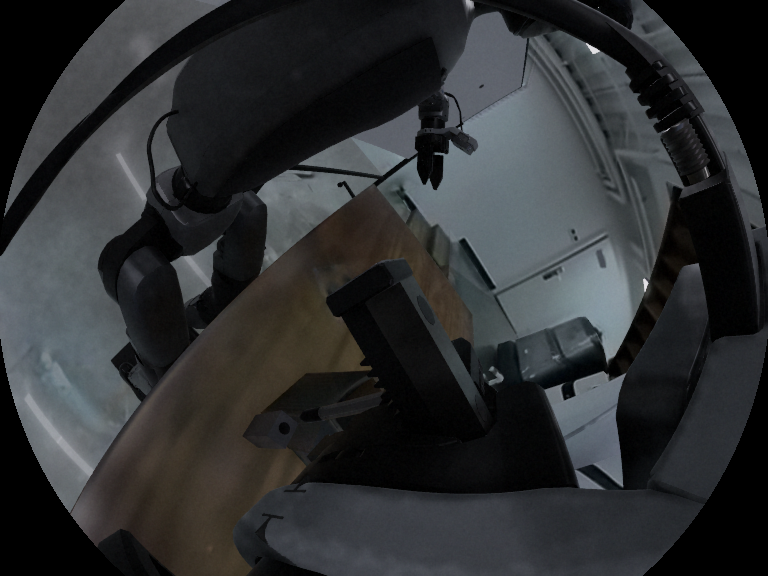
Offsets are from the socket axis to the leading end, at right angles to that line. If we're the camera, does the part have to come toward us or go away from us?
away from us
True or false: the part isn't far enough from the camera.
True
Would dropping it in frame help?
Yes
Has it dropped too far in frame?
No
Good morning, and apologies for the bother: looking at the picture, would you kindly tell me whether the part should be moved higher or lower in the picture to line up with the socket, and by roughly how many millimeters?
Lower, by 7 mm
